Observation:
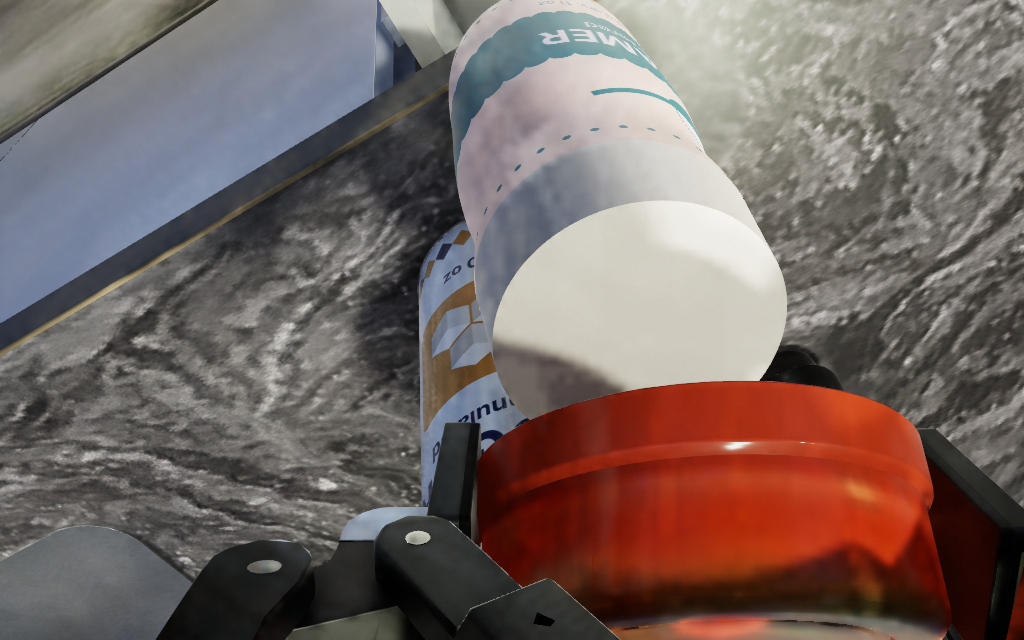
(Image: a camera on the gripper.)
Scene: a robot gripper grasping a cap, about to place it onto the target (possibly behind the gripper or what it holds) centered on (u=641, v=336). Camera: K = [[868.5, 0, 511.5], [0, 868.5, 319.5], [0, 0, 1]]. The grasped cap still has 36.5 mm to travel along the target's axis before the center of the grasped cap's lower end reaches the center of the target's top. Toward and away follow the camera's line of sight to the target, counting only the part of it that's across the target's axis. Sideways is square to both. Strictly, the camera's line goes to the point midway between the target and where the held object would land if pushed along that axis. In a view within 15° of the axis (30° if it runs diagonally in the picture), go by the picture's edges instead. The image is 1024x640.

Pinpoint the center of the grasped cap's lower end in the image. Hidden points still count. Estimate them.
x=689, y=474
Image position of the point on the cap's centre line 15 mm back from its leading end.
x=699, y=559
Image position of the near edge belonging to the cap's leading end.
x=627, y=385
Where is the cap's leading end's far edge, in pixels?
x=731, y=534
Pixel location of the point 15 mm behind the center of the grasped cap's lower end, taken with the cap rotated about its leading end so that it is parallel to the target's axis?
x=713, y=538
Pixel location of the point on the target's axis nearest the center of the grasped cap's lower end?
x=687, y=454
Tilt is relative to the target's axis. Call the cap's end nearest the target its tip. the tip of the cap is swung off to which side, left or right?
right
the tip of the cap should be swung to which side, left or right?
left
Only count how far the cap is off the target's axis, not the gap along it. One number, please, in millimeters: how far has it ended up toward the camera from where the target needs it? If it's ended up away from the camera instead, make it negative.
-4.7 mm
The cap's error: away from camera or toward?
Away from the camera.
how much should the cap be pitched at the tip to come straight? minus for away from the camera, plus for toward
-22°
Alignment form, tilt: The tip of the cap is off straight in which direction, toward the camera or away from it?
The tip is off straight by 22° toward the camera.
